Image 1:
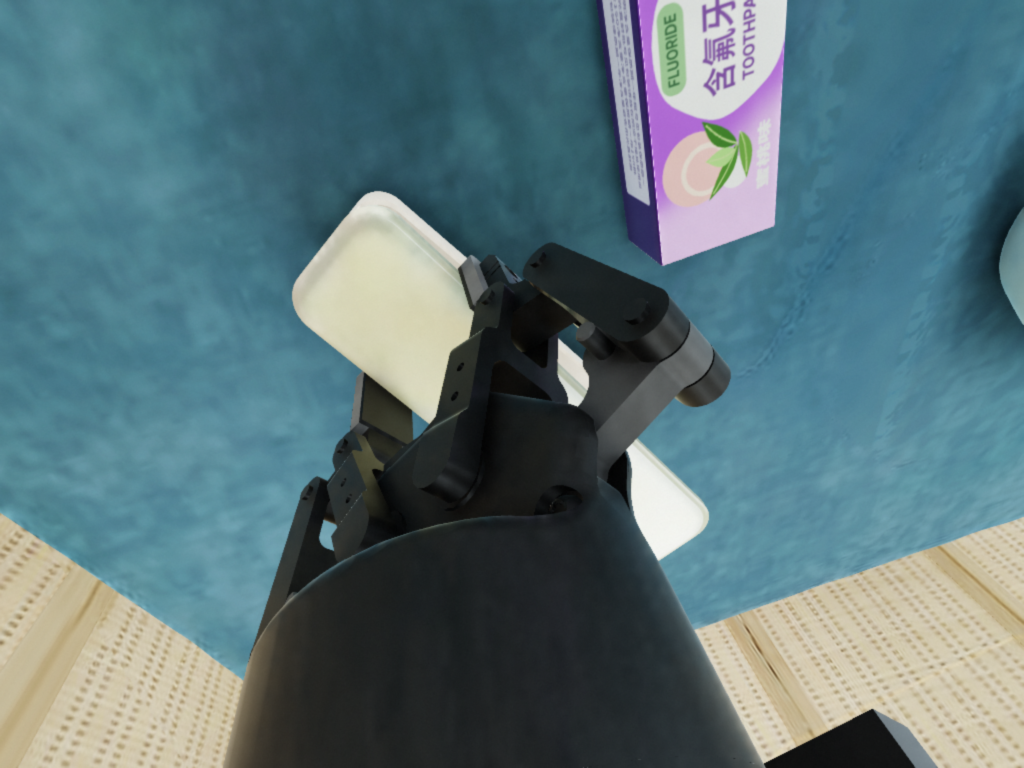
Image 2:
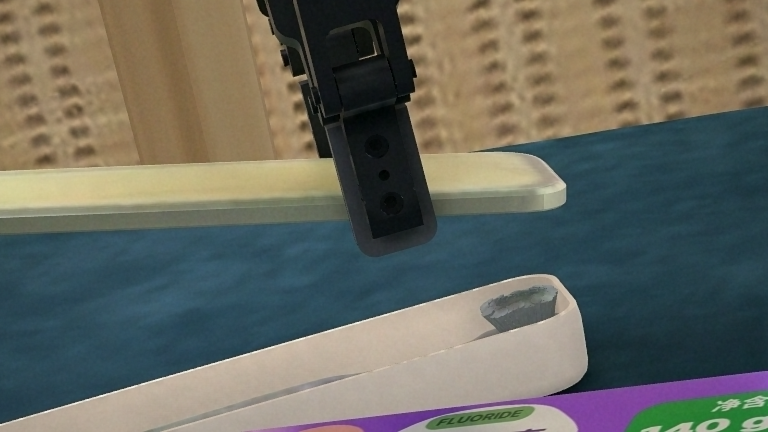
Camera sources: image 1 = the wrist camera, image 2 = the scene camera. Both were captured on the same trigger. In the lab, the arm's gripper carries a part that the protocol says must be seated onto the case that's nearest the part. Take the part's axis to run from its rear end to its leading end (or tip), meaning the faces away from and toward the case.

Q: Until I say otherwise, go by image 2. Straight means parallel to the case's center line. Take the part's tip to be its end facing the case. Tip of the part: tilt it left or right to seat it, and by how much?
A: Right by 13.7°
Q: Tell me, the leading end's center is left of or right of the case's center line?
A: Right
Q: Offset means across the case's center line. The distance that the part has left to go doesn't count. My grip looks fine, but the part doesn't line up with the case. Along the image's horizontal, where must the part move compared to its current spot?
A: To the left of it.
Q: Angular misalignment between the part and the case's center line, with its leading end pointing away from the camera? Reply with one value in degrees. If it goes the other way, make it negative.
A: -0.6
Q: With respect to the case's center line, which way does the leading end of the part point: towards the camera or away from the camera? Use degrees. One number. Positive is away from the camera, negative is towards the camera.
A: -0.6
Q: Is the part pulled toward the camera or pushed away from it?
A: pulled
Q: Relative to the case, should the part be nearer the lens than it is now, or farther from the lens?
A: Farther
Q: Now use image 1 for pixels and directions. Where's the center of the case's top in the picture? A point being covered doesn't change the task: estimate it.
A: (504,360)
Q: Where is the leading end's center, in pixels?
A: (524,418)
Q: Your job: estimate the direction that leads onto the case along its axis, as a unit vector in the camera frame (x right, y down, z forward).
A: [-0.20, -0.56, 0.81]
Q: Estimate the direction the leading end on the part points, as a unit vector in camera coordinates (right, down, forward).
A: [-0.03, -0.42, 0.91]
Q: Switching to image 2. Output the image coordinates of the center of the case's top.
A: (232,384)
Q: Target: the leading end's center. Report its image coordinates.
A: (198,204)
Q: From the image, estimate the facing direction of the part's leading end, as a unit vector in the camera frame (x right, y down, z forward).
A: [0.01, 0.97, 0.23]
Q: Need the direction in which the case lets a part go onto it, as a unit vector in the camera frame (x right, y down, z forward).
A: [0.24, 0.93, 0.26]
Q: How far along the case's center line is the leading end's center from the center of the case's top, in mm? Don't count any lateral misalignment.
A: 52.9 mm
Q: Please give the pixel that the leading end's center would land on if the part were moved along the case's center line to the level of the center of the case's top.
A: (247,382)
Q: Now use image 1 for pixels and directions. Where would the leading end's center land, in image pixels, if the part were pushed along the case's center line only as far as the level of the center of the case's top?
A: (501,353)
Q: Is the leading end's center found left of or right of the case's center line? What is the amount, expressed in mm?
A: 0.2 mm left
